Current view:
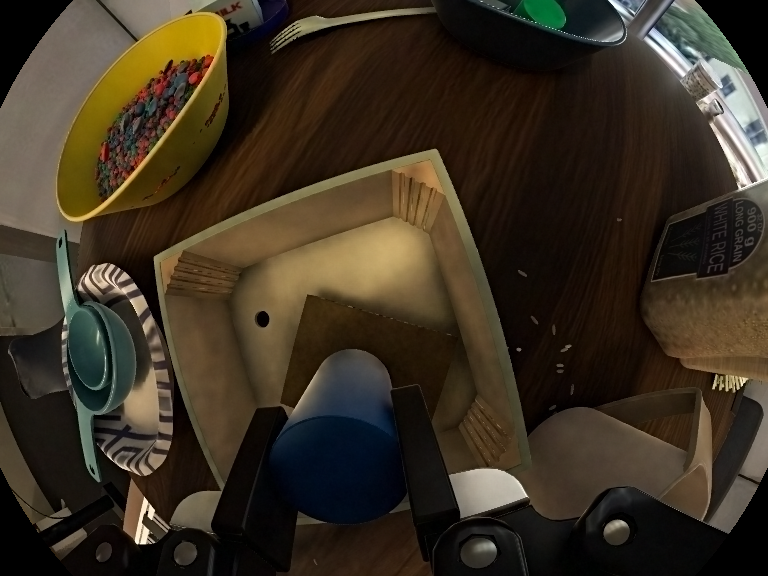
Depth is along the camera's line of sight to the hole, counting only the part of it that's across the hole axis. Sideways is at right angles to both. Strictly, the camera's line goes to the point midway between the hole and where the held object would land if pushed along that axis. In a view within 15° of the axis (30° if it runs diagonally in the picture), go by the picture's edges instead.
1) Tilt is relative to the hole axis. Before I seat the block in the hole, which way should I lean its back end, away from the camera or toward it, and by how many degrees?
Toward the camera, by 2 degrees.
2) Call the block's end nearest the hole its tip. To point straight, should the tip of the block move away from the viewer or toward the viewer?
away
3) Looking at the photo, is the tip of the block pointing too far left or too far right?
It's pointing too far left.
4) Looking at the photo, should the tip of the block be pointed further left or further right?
It should be pointed further right.
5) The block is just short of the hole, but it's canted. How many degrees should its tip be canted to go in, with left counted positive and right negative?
-7°
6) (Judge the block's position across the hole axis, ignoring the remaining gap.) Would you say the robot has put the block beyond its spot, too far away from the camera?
No
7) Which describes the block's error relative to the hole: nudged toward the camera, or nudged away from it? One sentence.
It's nudged toward the camera.
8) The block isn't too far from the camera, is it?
No, it isn't.
